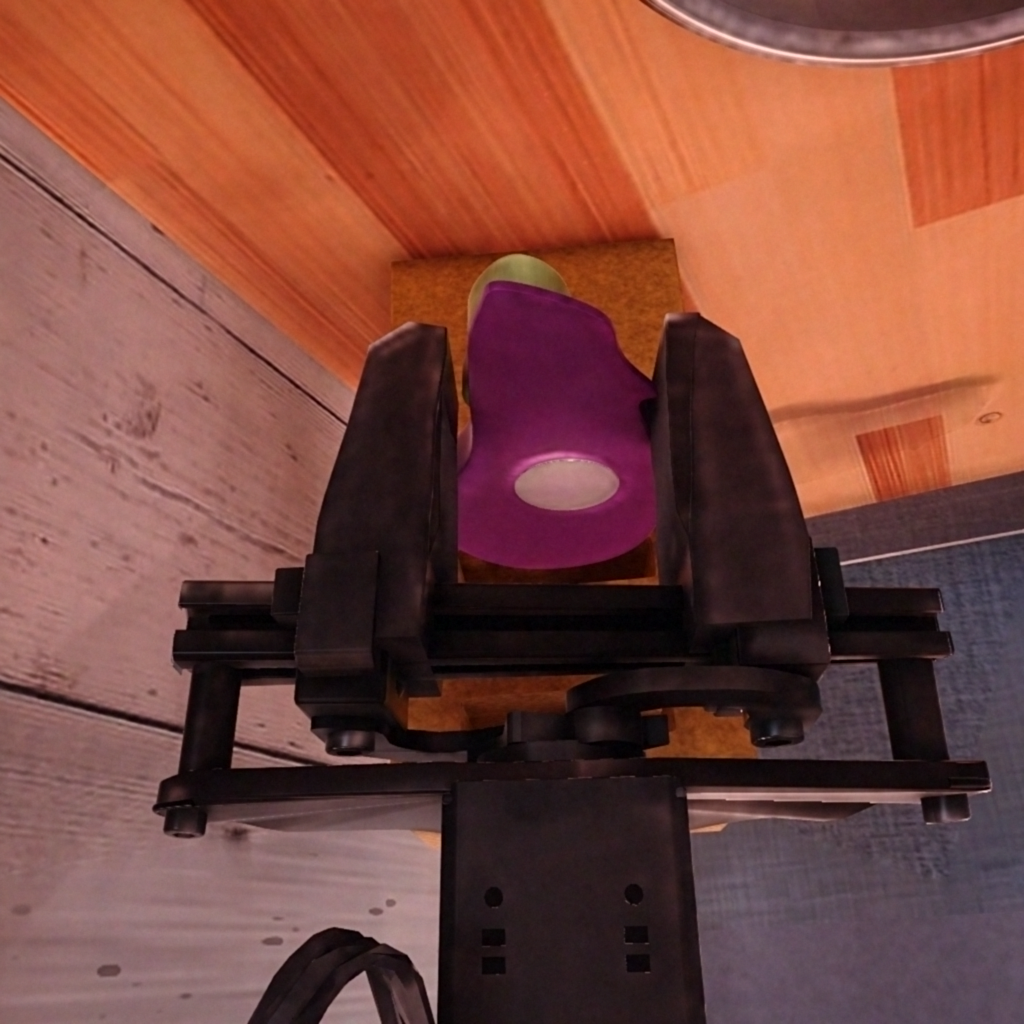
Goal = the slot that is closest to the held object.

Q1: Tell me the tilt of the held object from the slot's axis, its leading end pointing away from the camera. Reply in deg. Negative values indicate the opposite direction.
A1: -1

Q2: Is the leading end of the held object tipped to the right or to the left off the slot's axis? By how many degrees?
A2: 1° right

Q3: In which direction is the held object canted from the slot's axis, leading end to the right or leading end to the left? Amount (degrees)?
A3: 1° right

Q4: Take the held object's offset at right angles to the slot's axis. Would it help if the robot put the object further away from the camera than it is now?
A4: Yes

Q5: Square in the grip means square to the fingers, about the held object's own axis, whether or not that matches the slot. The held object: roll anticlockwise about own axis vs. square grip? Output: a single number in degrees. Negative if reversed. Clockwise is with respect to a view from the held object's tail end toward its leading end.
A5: 0

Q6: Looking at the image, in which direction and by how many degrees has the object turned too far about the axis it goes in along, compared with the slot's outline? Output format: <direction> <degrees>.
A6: clockwise 2

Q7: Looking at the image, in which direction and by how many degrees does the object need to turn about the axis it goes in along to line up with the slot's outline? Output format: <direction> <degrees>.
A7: counterclockwise 2
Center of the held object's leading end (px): (550, 550)
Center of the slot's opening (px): (554, 563)
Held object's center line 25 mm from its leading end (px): (545, 495)
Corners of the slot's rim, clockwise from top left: (455, 549), (651, 534), (657, 577), (456, 592)
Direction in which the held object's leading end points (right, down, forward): [0.08, 0.44, 0.89]
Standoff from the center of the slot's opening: 12.7 mm
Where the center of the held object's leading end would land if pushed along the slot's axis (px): (551, 573)
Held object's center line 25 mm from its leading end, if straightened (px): (546, 497)
